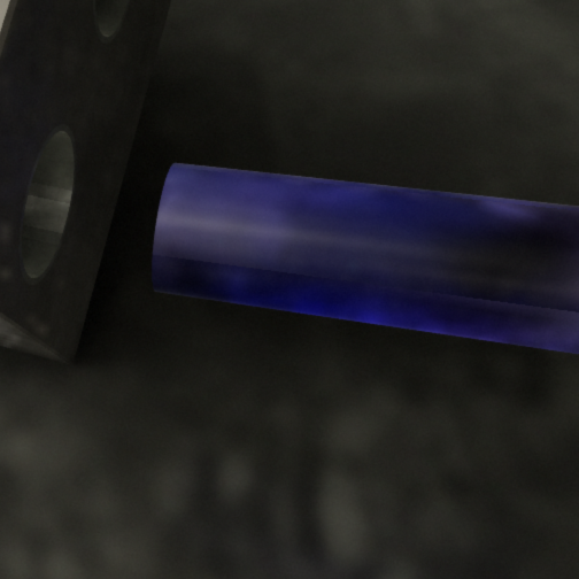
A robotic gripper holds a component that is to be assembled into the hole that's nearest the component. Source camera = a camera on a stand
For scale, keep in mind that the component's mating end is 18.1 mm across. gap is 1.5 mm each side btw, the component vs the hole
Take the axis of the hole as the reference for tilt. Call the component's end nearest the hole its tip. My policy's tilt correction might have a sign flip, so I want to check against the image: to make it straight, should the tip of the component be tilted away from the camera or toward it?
The tip should be tilted away from the camera.
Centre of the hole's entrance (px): x=49, y=204
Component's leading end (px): x=162, y=227
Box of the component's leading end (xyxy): [150, 162, 173, 292]
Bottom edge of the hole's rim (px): x=33, y=278
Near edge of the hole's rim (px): x=26, y=200
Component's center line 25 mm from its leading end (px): x=357, y=247
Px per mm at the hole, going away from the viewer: 2.0
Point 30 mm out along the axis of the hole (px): x=264, y=251
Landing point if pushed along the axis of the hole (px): x=49, y=202
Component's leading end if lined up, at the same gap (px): x=162, y=229
